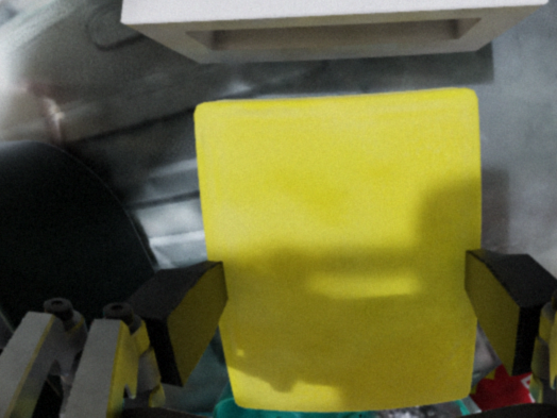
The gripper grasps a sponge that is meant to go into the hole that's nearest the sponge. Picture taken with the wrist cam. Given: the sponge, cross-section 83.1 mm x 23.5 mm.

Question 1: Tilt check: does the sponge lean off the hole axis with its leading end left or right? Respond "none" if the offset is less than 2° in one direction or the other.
none
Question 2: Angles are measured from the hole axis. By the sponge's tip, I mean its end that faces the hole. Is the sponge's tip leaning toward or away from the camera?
It's leaning toward the camera.
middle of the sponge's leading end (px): (334, 96)
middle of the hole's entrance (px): (333, 36)
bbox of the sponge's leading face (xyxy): [193, 85, 476, 102]
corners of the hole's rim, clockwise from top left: (182, 31), (483, 17), (458, 39), (212, 50)
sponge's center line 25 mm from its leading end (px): (339, 176)
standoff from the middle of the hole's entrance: 18.7 mm
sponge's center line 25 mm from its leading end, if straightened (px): (338, 177)
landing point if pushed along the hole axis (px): (332, 37)
